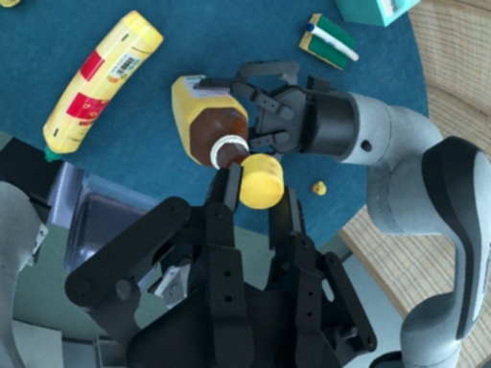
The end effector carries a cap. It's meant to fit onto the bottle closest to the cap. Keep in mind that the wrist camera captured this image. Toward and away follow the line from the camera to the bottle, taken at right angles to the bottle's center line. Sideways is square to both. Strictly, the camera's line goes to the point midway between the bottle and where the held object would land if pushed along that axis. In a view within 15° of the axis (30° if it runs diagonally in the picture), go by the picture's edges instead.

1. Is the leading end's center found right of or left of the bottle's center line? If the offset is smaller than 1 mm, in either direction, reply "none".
Right

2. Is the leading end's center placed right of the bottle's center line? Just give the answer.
Yes

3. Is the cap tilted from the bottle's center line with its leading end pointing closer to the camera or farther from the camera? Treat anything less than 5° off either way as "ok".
Farther

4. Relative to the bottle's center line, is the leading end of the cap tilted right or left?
Right

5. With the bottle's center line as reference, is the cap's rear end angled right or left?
Left

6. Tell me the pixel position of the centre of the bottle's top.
(239, 168)

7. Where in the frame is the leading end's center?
(259, 172)

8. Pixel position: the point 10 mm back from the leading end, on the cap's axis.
(259, 182)

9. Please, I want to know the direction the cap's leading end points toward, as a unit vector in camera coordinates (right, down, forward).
[0.07, -0.63, 0.78]

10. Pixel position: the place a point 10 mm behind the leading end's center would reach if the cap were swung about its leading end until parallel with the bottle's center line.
(266, 182)

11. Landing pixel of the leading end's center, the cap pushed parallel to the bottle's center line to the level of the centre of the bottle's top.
(252, 163)
